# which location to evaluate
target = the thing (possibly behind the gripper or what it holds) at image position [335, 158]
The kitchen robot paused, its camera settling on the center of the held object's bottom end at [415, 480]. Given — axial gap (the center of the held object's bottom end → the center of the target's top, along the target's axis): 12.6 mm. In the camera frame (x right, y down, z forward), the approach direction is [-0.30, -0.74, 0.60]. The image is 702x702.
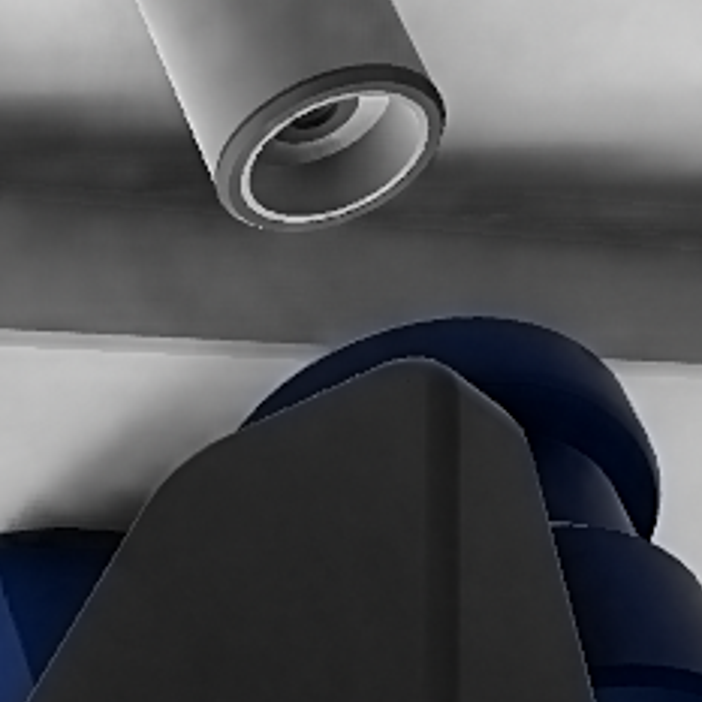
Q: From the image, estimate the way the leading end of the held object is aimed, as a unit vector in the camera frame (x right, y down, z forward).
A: [-0.21, -0.59, 0.78]
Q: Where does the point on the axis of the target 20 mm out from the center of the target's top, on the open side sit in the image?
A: [561, 648]
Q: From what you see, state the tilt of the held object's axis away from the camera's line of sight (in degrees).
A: 47°
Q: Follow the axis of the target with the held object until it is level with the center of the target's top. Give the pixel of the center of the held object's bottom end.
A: [283, 185]
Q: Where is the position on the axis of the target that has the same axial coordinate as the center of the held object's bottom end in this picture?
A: [471, 452]
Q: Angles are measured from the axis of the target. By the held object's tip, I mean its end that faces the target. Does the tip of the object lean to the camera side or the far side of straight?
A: It leans to the far side, by 15°.
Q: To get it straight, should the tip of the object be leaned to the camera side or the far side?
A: Lean it 15° to the camera side.
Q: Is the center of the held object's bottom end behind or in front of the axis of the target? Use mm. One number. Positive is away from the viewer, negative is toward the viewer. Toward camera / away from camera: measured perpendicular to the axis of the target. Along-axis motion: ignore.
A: 0
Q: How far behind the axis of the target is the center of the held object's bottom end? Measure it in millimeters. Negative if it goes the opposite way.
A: 0
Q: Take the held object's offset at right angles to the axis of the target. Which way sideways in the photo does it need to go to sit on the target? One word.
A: right
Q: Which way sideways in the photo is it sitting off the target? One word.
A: left
